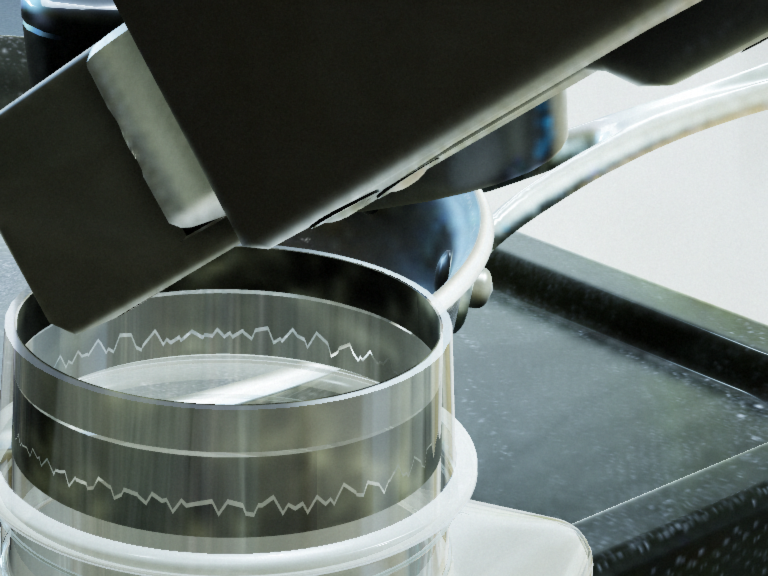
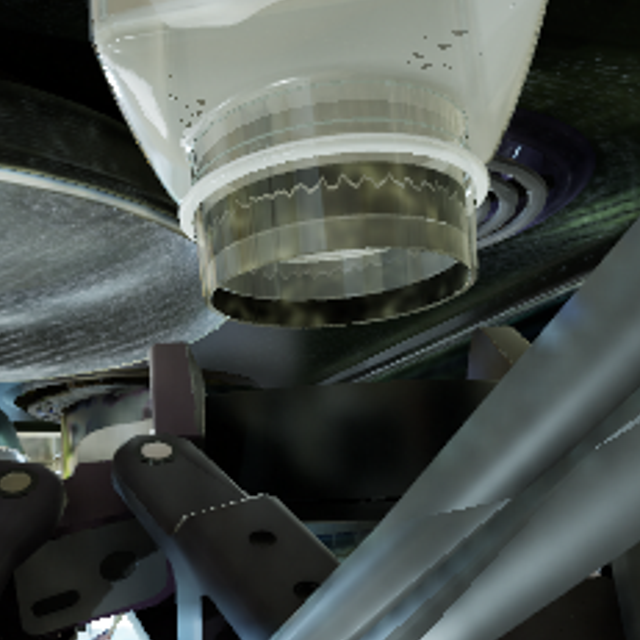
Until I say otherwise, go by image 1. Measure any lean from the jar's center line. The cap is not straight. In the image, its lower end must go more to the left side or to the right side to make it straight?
left
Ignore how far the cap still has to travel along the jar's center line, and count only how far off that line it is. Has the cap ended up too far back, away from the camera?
No
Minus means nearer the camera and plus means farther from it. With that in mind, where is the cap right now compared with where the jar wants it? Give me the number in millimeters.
-3 mm
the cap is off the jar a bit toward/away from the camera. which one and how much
toward, 3 mm
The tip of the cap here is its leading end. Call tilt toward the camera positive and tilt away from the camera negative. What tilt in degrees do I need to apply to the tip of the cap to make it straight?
-4°
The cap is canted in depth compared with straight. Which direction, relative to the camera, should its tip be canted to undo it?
Away from the camera
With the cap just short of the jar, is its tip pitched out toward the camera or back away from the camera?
Out toward the camera
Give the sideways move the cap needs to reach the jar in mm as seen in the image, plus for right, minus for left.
-8 mm
